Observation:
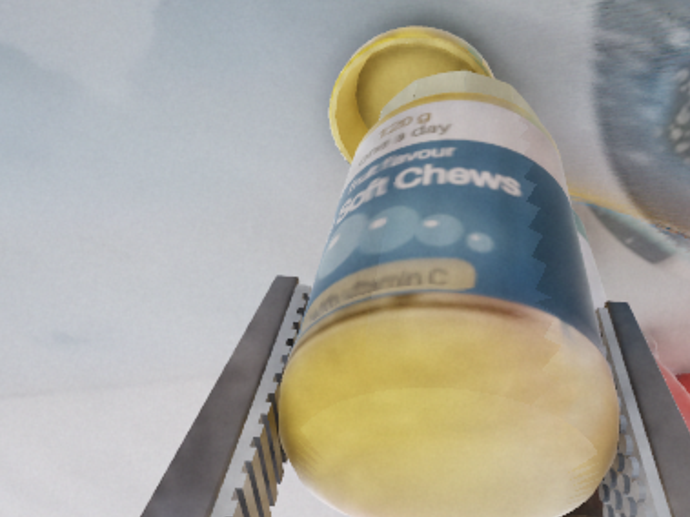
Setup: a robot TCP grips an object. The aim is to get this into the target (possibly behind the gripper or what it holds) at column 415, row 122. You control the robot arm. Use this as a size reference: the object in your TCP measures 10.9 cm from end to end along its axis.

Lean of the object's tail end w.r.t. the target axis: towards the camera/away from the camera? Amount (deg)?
5° away
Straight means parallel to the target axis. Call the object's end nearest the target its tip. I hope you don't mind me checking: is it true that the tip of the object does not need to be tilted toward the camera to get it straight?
Yes
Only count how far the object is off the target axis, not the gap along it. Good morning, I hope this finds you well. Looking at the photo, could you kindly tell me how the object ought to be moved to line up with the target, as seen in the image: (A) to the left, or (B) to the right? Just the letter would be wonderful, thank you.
A
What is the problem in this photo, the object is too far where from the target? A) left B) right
B
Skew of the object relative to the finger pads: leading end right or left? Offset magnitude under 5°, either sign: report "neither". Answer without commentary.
neither
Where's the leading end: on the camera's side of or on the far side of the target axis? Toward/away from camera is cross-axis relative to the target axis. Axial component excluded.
camera's side
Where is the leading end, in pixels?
(457, 147)
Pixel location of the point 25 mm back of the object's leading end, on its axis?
(455, 195)
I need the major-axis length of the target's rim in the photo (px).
159
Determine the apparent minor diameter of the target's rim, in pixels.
145
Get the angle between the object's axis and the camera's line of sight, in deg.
33
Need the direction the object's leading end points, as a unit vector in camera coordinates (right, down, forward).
[0.05, -0.65, 0.76]
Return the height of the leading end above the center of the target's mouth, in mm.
19.0
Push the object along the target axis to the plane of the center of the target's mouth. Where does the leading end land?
(458, 122)
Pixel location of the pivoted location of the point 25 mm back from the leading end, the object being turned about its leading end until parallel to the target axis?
(456, 189)
